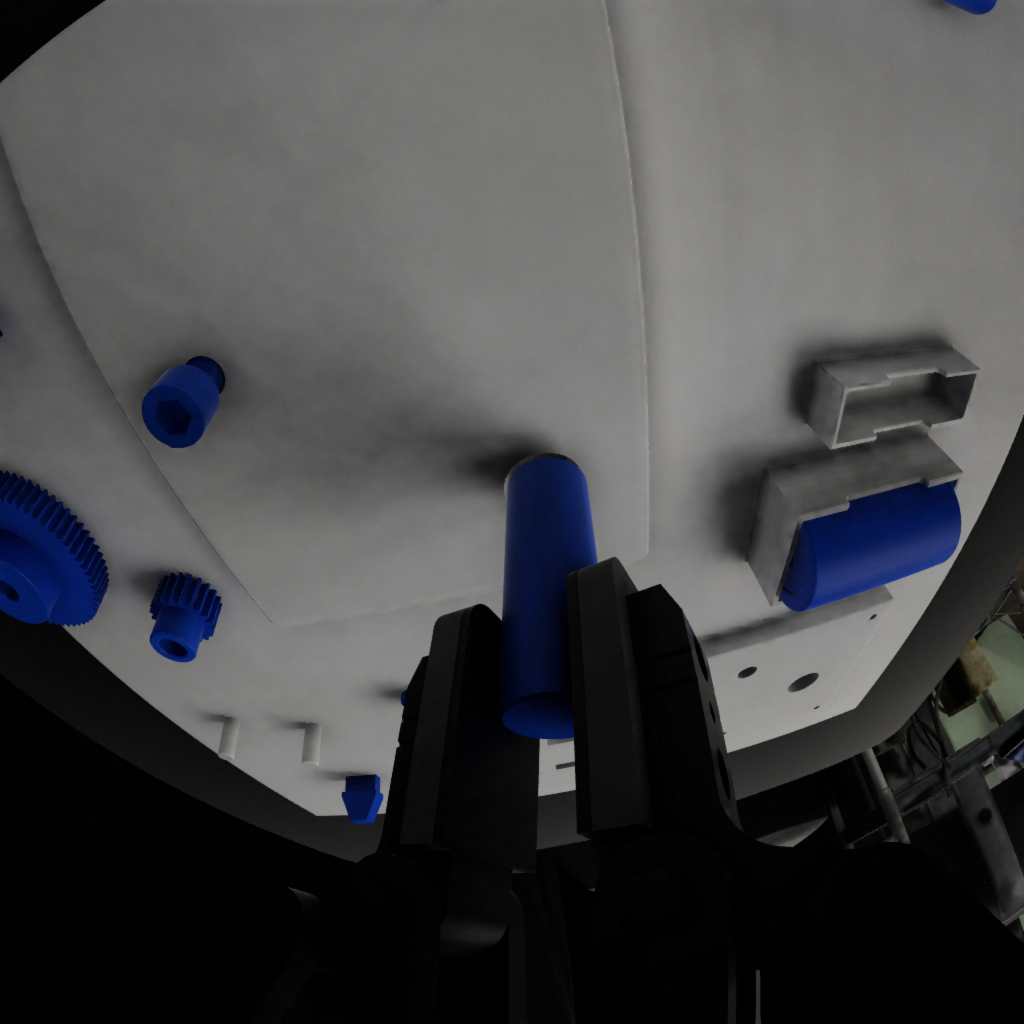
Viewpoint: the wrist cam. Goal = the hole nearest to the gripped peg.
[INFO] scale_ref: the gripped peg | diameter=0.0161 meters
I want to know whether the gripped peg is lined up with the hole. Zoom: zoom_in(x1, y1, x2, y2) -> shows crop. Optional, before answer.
zoom_in(320, 340, 790, 810)
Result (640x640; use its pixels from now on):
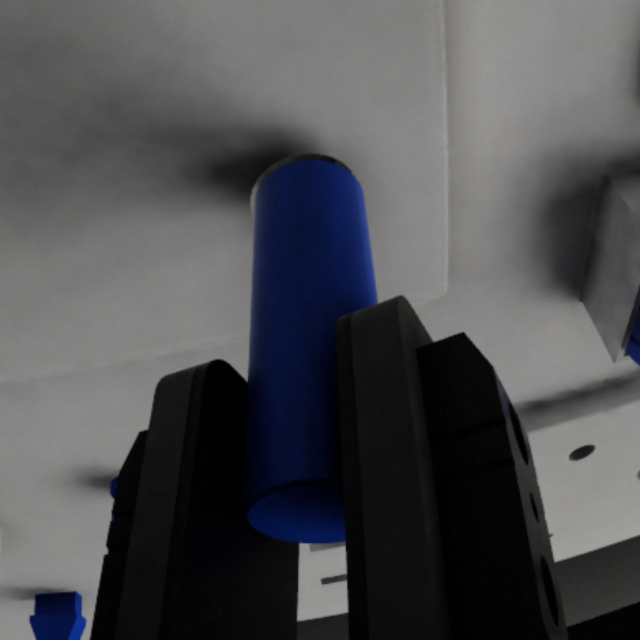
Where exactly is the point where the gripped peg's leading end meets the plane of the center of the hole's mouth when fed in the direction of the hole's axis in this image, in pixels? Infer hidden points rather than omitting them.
(303, 177)
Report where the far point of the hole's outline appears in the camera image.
(314, 236)
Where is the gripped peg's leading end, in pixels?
(309, 201)
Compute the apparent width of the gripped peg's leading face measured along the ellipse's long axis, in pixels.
109
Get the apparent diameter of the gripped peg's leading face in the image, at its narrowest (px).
82
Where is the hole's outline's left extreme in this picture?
(252, 211)
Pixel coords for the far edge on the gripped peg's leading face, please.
(319, 240)
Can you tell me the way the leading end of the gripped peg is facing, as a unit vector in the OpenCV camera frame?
[0.02, -0.69, 0.73]
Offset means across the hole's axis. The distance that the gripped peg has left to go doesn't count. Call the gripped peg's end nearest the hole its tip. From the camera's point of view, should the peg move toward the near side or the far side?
Toward the far side.
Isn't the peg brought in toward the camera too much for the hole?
Yes
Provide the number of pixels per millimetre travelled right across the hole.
6.4
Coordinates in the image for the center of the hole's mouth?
(304, 198)
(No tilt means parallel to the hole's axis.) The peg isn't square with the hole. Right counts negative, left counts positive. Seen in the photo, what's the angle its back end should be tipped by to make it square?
-7°
